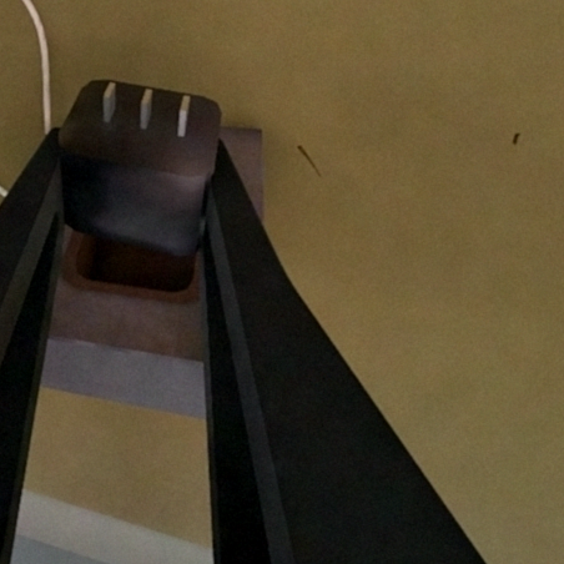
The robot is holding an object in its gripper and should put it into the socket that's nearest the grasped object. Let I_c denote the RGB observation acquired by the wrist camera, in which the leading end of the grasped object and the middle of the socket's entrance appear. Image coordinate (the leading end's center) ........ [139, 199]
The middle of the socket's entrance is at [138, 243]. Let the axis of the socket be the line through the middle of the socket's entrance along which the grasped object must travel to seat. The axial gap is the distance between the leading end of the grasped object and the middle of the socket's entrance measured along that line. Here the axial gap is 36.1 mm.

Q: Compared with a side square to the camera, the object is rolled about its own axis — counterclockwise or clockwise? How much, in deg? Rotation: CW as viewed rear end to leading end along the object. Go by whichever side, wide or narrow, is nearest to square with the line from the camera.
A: Clockwise, 11.4°
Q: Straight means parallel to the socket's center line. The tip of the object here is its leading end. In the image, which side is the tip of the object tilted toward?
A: Left
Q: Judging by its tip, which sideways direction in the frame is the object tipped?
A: Left
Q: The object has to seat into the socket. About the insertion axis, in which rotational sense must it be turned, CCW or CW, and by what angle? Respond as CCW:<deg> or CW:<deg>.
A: CCW:2.7
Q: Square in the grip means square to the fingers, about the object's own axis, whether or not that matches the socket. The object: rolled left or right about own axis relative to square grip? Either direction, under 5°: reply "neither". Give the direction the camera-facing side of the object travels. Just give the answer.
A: Left
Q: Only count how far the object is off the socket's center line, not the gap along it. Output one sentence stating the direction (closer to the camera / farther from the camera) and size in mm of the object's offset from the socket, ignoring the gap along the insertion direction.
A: The object is 15.4 mm closer to the camera.
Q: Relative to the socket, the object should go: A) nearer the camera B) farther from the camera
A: B
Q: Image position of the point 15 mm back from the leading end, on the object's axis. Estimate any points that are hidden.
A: [141, 146]
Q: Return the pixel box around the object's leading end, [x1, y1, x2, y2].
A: [56, 149, 213, 261]
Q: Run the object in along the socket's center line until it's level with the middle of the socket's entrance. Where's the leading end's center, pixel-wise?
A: [150, 299]
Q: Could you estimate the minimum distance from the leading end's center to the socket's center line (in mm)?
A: 15.4 mm
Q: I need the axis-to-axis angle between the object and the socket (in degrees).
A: 5.6°
